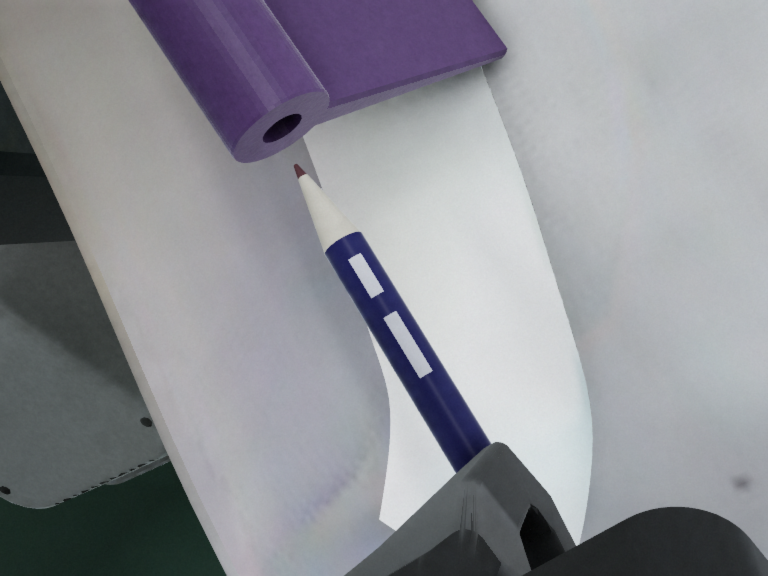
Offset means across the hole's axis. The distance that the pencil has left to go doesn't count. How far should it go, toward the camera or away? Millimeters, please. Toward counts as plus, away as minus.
-5.1 mm
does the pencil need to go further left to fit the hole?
no
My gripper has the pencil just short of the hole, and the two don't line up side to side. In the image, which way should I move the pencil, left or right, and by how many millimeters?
Right, 1.8 mm
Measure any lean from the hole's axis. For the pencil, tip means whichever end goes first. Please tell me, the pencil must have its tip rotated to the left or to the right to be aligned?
To the left.
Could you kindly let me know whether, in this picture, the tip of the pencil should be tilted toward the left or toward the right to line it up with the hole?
The tip should be tilted toward the left.
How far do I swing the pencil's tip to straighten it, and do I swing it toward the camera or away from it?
4°, toward the camera
